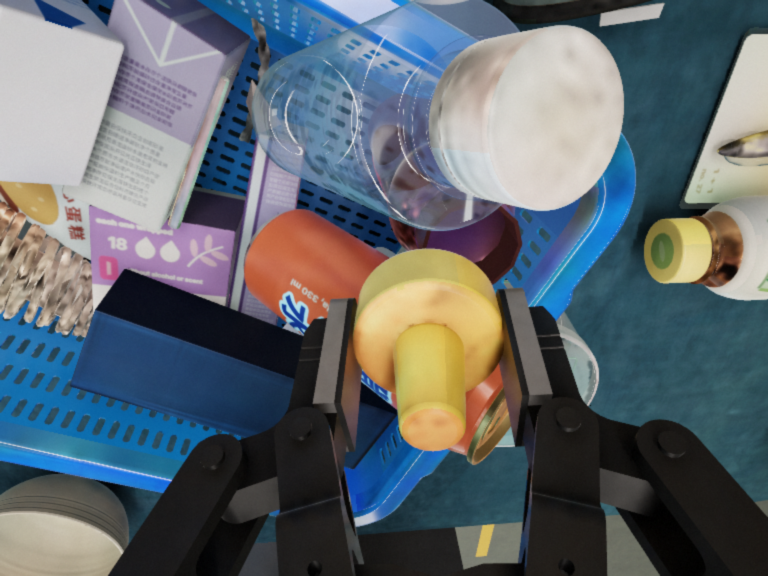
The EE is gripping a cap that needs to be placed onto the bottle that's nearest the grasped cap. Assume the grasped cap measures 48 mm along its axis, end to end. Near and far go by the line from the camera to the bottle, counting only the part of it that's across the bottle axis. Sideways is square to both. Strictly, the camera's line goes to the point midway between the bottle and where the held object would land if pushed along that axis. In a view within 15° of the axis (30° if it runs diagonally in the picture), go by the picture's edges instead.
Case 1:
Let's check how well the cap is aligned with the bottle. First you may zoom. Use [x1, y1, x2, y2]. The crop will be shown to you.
[220, 120, 640, 540]
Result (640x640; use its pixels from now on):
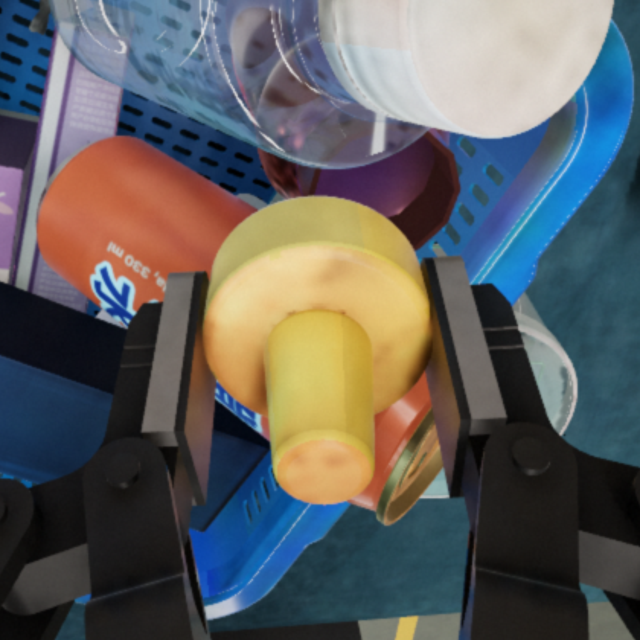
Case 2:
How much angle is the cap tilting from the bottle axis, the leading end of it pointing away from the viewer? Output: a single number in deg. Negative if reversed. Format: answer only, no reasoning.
3
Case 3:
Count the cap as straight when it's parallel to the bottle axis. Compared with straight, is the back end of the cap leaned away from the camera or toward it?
Toward the camera
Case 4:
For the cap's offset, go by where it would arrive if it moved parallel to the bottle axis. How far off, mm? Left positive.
19.9 mm
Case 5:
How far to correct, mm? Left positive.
-19.9 mm
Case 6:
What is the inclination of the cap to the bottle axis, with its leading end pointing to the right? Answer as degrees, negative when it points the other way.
6
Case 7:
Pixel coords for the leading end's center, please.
[314, 284]
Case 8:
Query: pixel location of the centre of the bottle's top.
[384, 196]
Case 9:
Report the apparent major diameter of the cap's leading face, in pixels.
208 px
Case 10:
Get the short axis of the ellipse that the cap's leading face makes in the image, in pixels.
170 px
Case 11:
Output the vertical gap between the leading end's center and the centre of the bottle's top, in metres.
0.0273 m
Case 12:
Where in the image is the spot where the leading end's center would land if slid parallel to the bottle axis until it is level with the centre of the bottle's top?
[296, 216]
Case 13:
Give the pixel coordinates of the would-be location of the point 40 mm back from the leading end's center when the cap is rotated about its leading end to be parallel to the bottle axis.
[354, 435]
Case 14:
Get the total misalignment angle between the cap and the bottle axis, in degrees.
7°
